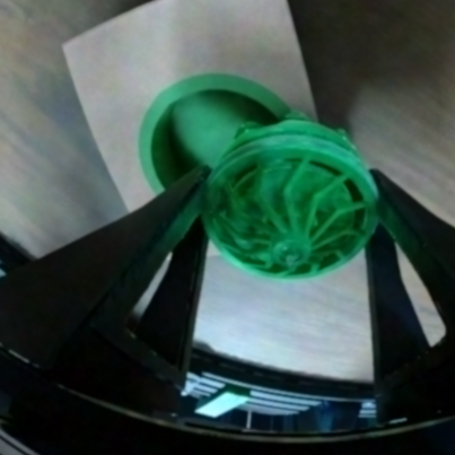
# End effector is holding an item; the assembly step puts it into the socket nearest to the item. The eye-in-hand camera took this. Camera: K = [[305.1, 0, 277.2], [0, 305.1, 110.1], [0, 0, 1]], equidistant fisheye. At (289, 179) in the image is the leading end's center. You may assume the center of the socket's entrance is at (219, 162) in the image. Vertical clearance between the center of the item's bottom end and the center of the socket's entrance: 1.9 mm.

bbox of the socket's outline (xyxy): [150, 89, 295, 222]
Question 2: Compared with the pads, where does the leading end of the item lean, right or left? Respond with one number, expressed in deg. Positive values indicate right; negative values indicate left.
0
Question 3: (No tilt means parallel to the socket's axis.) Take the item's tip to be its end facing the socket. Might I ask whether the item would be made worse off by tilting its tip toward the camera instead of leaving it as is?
Yes
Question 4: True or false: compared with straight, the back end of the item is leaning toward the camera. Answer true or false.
false
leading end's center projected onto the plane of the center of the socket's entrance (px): (289, 176)
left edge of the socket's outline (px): (149, 144)
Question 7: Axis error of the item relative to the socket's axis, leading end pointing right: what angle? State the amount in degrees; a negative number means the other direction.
-1
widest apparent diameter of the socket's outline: 148 px
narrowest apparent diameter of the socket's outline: 129 px
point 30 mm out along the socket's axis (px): (196, 212)
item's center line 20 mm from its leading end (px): (289, 216)
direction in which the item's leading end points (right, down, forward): [0.03, -0.33, 0.94]
